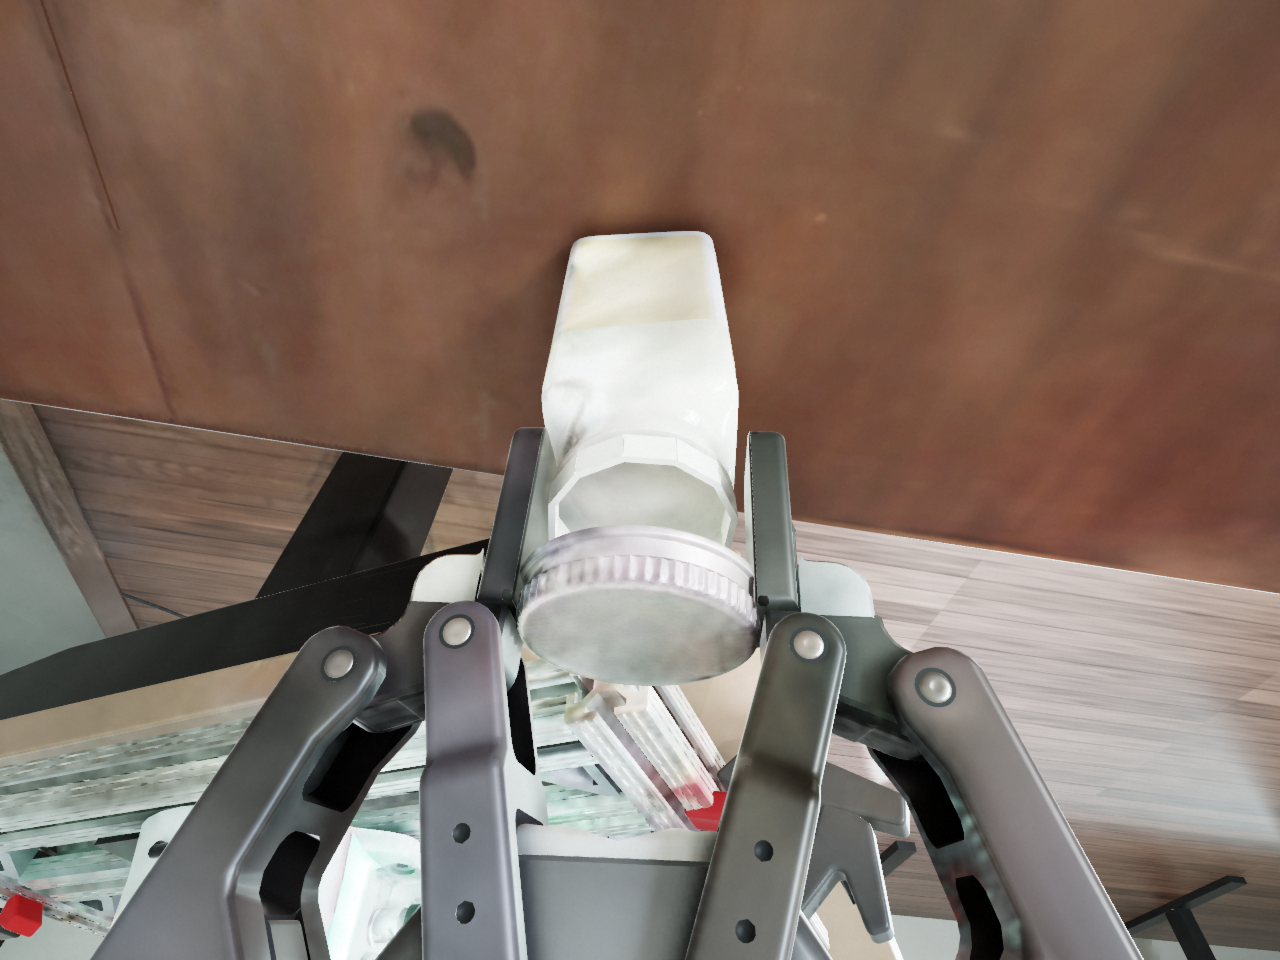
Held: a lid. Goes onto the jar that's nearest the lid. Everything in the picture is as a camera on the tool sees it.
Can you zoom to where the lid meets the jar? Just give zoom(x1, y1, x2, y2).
zoom(450, 410, 770, 730)
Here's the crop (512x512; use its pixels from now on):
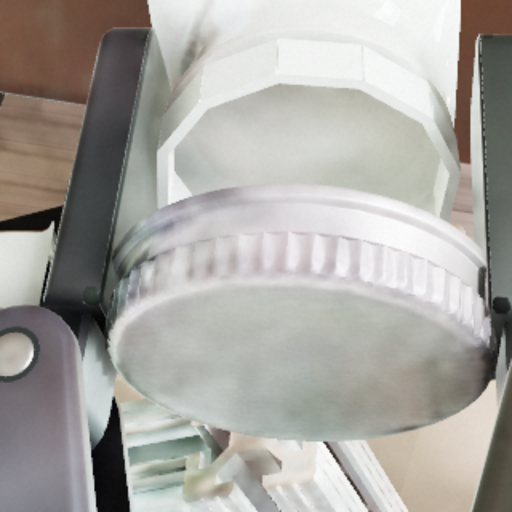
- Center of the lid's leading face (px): (303, 288)
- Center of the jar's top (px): (306, 191)
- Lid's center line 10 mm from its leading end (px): (298, 370)
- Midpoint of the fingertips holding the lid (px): (321, 62)
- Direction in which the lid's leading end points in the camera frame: [0.05, -0.79, 0.61]
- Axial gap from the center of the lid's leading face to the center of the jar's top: 15.5 mm
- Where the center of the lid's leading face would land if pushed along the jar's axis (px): (305, 192)
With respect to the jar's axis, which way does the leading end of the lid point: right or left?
Right
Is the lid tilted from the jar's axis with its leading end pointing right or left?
Right
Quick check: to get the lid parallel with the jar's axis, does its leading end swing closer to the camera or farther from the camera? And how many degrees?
Farther, 11°
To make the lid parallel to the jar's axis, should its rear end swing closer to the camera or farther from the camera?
Closer
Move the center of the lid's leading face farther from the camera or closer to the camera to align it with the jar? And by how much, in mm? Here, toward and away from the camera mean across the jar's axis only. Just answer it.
Closer, 0.1 mm
